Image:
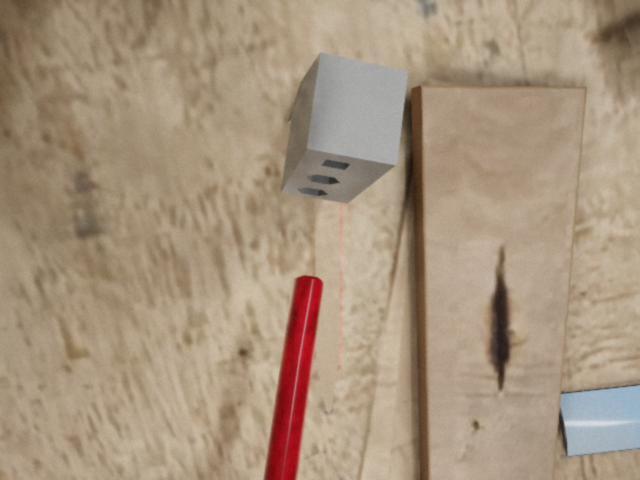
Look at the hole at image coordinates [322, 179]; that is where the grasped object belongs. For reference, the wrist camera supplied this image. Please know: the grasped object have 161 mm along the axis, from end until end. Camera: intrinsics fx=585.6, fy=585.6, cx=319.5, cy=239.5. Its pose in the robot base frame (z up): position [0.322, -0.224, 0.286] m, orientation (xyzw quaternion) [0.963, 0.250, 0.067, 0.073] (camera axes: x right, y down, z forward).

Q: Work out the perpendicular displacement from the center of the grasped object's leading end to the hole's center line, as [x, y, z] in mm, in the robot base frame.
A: [2.0, -2.3, -8.9]
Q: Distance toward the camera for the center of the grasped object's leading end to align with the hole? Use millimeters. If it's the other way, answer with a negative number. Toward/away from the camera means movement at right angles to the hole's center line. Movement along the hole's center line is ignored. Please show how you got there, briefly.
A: Leading end at (309, 277), hole at (322, 179)
Gap along the axis ≈ 34.2 mm
Pushed straight in, it lands at (323, 172)
Its miss has a component of 7.3 px toward the camera
Scale that way ≈ 0.78 px/mm
Offset = 7.3 / 0.78 = 9.4 mm
Answer: -9.4
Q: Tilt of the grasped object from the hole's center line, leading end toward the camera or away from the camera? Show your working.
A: If it were straight, the grasped object would be seen about 85° from end-on
It's seen about 80° from end-on
Its rear end leans 85 - 80 = 5° toward the camera, so its leading end points away from the camera
Answer: away
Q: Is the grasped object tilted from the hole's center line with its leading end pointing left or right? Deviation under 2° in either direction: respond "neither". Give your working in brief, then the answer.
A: Leading end at (309, 277)
50 mm back along its center line: (284, 444)
If it were straight, that would be at (286, 442)
The difference has a component of 1.5 px left
At about 3.38 px/mm, that's 1.5 / 3.38 = 0.4 mm
Its rear end leans asin(0.4 / 50) = 0° that way
Answer: neither
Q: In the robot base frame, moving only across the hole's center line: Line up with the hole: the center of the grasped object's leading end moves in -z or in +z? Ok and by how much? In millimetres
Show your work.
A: Move right ≈ 0.1 mm, along [0.92, 0.37, 0.11]
Move away from the camera ≈ 9.5 mm, along [0.21, -0.25, -0.95]
z: 0.1 × 0.11 + 9.5 × -0.95 = -9.0 mm
Answer: -z, 9.0 mm
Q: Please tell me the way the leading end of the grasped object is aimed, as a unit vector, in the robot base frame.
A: [-0.29, 0.87, -0.39]
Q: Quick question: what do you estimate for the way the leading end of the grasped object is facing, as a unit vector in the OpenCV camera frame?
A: [0.14, -0.96, 0.24]
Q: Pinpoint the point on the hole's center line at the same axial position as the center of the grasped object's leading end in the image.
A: (309, 280)
